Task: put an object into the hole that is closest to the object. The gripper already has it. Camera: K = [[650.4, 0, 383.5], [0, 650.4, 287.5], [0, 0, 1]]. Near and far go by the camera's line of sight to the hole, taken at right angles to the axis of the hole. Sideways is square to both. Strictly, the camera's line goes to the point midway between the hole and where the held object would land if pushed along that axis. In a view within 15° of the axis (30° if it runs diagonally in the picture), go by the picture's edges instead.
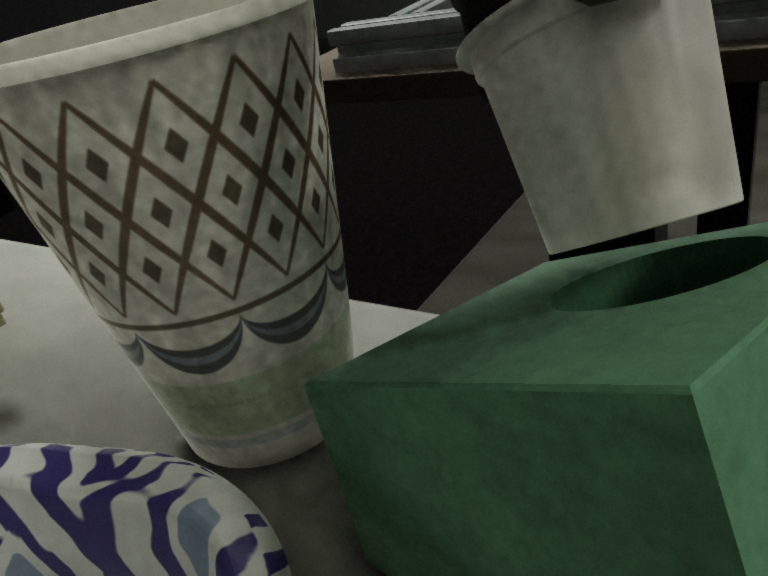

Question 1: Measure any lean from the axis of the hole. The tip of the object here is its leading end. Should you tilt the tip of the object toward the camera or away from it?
away
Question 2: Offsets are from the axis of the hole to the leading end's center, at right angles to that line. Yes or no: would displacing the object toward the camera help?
Yes
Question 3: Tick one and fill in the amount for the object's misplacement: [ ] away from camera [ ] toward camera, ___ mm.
Away from camera, 4.3 mm
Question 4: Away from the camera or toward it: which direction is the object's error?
Away from the camera.
